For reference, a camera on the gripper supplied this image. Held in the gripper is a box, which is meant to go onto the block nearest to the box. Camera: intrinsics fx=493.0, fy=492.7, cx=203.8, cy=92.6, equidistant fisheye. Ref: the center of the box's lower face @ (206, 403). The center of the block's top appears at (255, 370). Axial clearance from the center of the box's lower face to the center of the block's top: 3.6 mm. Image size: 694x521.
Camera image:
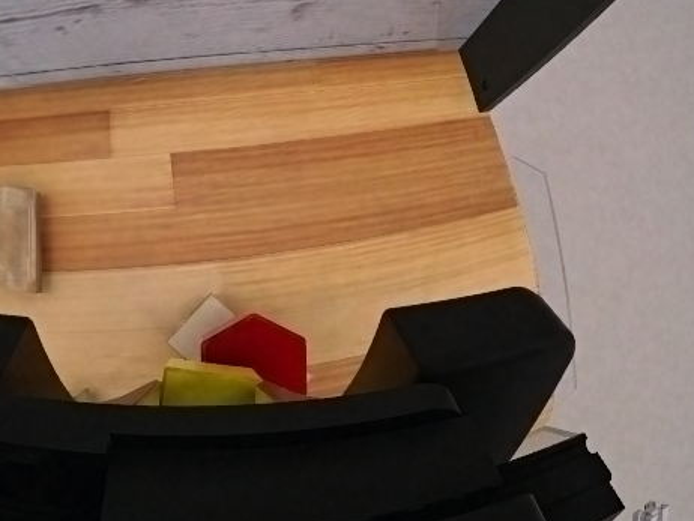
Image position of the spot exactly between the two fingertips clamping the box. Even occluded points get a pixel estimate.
(202, 390)

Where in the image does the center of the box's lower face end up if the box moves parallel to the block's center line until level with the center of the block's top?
(206, 401)

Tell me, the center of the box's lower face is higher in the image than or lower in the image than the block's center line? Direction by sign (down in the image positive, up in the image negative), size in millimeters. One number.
11.2

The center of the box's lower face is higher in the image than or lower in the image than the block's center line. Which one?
Lower

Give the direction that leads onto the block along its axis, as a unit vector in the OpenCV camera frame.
[-0.01, 0.42, 0.91]

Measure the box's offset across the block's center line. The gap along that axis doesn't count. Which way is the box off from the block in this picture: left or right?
left

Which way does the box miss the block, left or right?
left

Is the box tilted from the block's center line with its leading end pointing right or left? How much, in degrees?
1° right

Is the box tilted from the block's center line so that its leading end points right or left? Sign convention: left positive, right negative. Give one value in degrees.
-1
